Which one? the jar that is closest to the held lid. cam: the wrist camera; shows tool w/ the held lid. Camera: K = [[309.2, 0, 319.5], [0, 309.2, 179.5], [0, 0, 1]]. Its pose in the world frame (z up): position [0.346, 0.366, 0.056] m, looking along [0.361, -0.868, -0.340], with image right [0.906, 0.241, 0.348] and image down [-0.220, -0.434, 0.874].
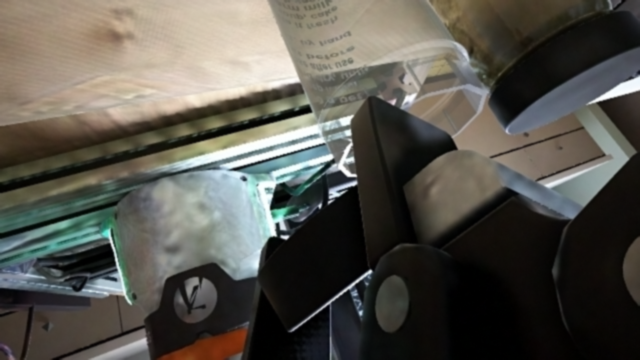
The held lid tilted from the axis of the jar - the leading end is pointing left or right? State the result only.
Left
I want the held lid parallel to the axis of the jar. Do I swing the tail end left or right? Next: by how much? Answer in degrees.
Left, 14°
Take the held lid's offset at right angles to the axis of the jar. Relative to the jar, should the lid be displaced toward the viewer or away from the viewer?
Away from the viewer
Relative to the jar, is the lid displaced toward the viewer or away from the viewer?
Toward the viewer
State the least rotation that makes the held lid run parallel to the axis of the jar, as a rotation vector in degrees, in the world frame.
[5, -14, 0]
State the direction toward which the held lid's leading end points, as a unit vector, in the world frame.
[-0.24, -0.09, -0.97]
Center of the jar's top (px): (410, 138)
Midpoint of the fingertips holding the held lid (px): (337, 193)
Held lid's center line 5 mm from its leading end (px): (356, 237)
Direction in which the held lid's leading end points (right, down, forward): [-0.57, -0.75, 0.32]
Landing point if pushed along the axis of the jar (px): (322, 167)
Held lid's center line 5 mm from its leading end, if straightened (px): (351, 240)
